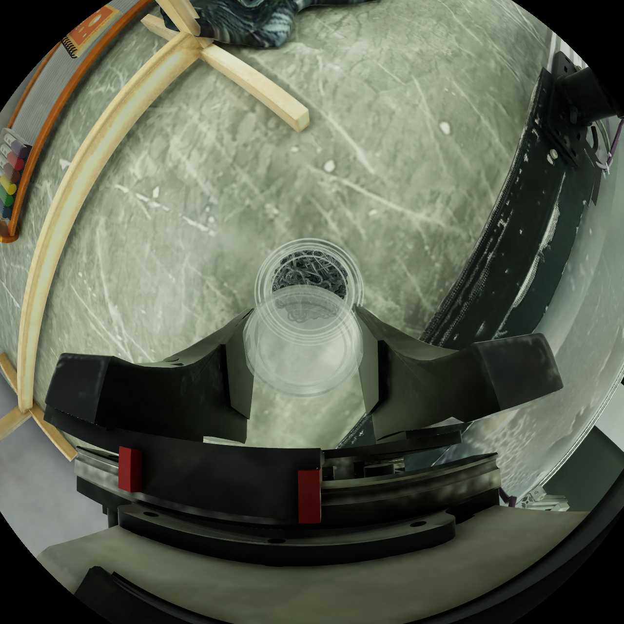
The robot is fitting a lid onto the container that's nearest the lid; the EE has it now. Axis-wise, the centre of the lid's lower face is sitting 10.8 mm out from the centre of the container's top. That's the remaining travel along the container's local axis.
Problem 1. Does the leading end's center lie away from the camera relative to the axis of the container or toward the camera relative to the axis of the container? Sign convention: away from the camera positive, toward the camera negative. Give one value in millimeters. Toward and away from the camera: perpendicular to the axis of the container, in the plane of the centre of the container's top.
21.8
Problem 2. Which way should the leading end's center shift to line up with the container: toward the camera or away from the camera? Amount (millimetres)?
Toward, 21.8 mm
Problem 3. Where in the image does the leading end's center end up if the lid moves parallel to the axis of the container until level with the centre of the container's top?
[304, 332]
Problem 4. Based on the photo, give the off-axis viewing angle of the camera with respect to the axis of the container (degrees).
12 degrees
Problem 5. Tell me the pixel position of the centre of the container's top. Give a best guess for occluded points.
[308, 294]
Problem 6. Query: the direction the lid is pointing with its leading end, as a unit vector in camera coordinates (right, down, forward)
[0.00, -0.33, 0.94]
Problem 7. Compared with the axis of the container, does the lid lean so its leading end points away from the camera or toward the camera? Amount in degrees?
Toward, 3 degrees
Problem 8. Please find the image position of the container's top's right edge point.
[354, 300]
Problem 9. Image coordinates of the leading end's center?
[303, 340]
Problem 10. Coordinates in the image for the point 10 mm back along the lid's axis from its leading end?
[302, 349]
